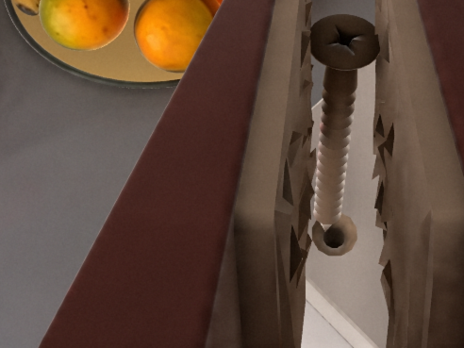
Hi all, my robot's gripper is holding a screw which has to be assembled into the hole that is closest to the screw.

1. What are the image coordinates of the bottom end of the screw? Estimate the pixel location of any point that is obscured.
(325, 231)
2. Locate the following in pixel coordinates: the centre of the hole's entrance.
(334, 233)
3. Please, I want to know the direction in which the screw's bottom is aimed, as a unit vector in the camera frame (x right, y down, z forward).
[-0.02, 0.67, 0.74]
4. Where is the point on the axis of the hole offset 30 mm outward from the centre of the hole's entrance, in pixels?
(343, 163)
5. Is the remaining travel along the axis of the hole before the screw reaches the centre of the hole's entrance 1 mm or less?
No
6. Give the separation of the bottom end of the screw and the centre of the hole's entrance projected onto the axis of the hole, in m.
0.0227 m
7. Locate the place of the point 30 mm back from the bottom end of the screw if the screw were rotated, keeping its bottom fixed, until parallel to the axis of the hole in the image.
(333, 136)
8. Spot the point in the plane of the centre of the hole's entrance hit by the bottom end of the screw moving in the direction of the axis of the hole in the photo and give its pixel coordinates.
(321, 275)
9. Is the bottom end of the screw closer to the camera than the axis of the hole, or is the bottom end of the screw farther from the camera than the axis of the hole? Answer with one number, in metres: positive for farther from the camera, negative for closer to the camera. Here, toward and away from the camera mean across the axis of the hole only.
-0.0071
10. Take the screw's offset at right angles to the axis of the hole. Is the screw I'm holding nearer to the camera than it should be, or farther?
It's nearer than it should be.
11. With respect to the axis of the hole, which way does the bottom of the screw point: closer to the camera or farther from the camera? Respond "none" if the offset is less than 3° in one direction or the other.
Closer
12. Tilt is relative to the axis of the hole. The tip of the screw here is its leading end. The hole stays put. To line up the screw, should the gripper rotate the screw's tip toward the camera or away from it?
Rotate the tip 12° away from the camera.
